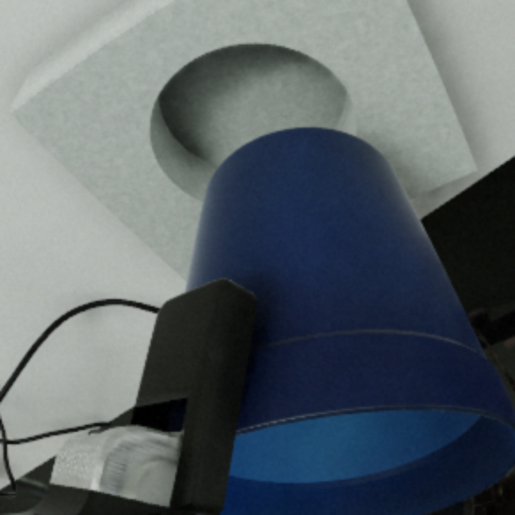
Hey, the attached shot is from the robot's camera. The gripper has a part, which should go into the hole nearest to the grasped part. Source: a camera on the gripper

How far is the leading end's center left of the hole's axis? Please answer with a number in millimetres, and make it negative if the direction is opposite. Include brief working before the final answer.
Leading end at [302, 204], hole at [253, 136]
Gap along the axis ≈ 17.8 mm
Pushed straight in, it lands at [297, 165]
Its miss has a component of 41.6 px right
Scale that way ≈ 3.28 px/mm
Offset = 41.6 / 3.28 = 12.7 mm
Answer: -12.7
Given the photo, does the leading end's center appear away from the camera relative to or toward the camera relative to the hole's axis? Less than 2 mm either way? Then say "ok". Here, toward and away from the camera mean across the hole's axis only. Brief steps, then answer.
Leading end at [302, 204], hole at [253, 136]
Gap along the axis ≈ 17.8 mm
Pushed straight in, it lands at [297, 165]
Its miss has a component of 33.0 px away from the camera
Scale that way ≈ 2.6 px/mm
Offset = 33.0 / 2.6 = 12.7 mm
Answer: Away
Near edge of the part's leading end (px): [298, 124]
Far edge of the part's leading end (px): [305, 267]
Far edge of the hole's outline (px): [261, 211]
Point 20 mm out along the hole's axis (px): [254, 179]
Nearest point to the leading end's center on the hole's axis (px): [254, 174]
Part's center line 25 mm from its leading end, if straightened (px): [310, 269]
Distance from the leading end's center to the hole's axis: 17.9 mm
